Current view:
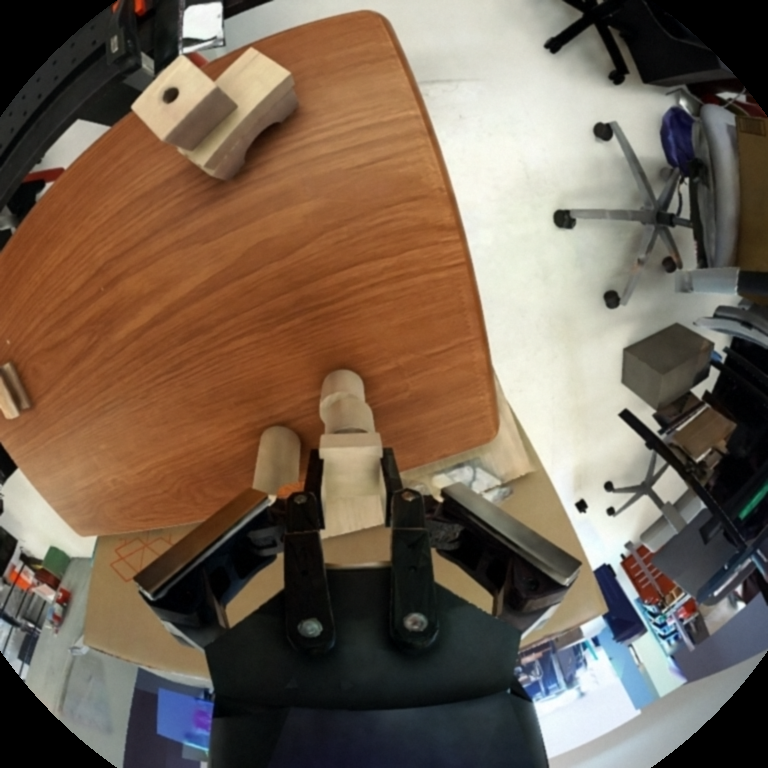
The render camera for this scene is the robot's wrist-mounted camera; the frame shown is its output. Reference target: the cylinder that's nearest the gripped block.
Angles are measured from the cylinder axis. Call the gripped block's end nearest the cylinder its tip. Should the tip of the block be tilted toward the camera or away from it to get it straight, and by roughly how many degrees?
Toward the camera, 10°
